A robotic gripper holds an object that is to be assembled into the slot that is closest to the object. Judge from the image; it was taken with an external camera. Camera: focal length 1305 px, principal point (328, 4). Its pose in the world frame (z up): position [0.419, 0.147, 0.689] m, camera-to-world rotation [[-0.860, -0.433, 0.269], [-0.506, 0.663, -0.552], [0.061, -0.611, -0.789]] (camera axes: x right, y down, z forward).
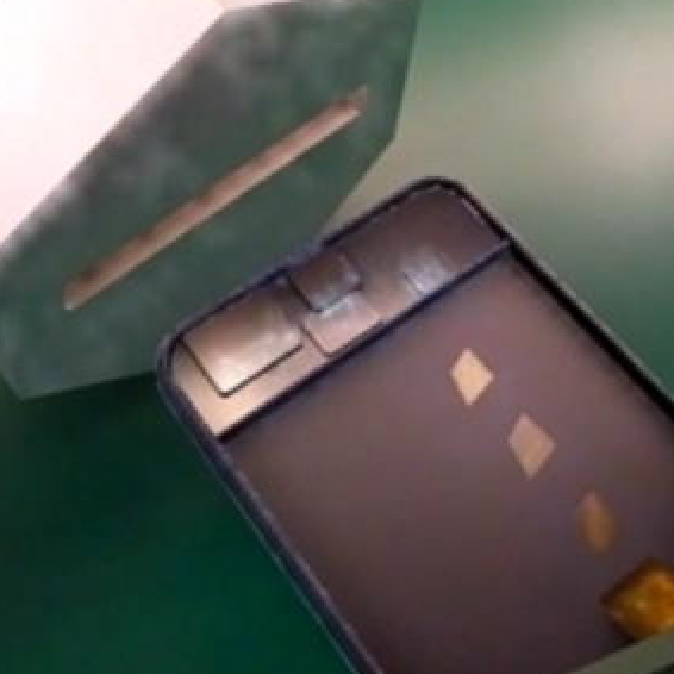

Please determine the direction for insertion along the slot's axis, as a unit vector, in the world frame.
[0.94, -0.33, 0.00]
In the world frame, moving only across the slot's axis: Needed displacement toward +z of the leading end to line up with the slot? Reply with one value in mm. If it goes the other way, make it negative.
-2.1
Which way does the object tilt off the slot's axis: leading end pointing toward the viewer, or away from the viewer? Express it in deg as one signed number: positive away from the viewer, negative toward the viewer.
8
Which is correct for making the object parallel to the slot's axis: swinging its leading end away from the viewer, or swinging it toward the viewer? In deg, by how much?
toward, 8°
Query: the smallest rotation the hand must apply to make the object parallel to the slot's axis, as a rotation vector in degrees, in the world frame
[-2, -6, 4]
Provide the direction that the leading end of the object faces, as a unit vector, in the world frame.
[0.91, -0.39, -0.12]
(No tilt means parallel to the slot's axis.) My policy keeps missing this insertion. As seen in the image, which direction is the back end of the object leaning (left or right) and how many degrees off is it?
Left, 2 degrees
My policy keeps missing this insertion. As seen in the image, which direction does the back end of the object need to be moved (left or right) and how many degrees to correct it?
Right, 2 degrees
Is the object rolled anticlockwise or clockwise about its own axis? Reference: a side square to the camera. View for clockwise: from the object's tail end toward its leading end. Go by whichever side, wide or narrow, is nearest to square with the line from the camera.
clockwise
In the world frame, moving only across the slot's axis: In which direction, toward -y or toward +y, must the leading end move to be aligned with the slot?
+y
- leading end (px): (299, 256)
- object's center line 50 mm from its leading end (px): (458, 446)
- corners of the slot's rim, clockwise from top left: (61, 287), (368, 81), (364, 110), (66, 313)
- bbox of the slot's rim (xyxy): [61, 81, 368, 313]
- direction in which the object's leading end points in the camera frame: [-0.59, -0.58, 0.56]
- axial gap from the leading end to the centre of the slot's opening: 21.9 mm
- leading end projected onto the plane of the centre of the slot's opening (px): (232, 181)
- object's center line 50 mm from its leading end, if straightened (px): (470, 447)
